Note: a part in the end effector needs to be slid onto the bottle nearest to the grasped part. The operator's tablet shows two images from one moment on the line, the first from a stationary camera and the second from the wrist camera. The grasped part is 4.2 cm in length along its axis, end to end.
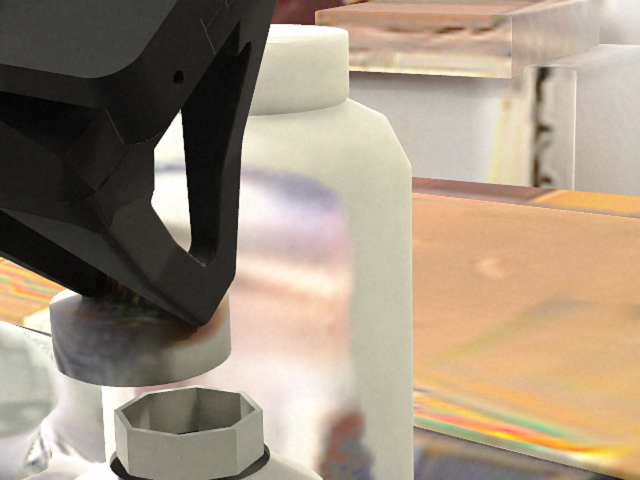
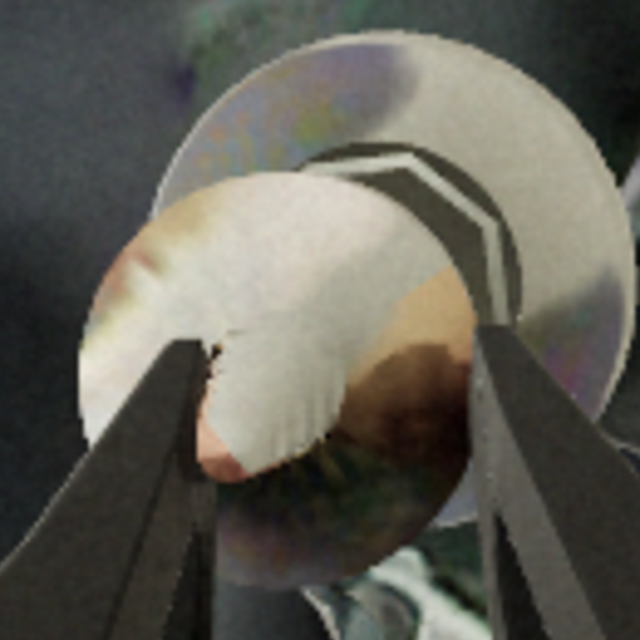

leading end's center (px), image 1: (143, 357)
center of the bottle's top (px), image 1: (187, 409)
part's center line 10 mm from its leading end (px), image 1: (140, 311)
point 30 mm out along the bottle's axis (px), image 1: (182, 273)
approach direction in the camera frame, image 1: [0.02, 0.97, 0.24]
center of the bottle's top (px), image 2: (371, 292)
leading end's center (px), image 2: (295, 356)
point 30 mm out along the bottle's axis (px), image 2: (351, 317)
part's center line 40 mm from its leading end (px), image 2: (231, 445)
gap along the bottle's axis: 12 mm
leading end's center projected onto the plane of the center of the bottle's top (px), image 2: (308, 342)
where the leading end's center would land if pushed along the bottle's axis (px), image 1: (146, 412)
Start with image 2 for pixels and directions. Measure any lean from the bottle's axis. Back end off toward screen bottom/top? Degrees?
Toward screen bottom, 2°
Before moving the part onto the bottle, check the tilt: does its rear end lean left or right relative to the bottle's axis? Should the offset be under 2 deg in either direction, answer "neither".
neither
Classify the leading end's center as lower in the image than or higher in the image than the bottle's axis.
lower
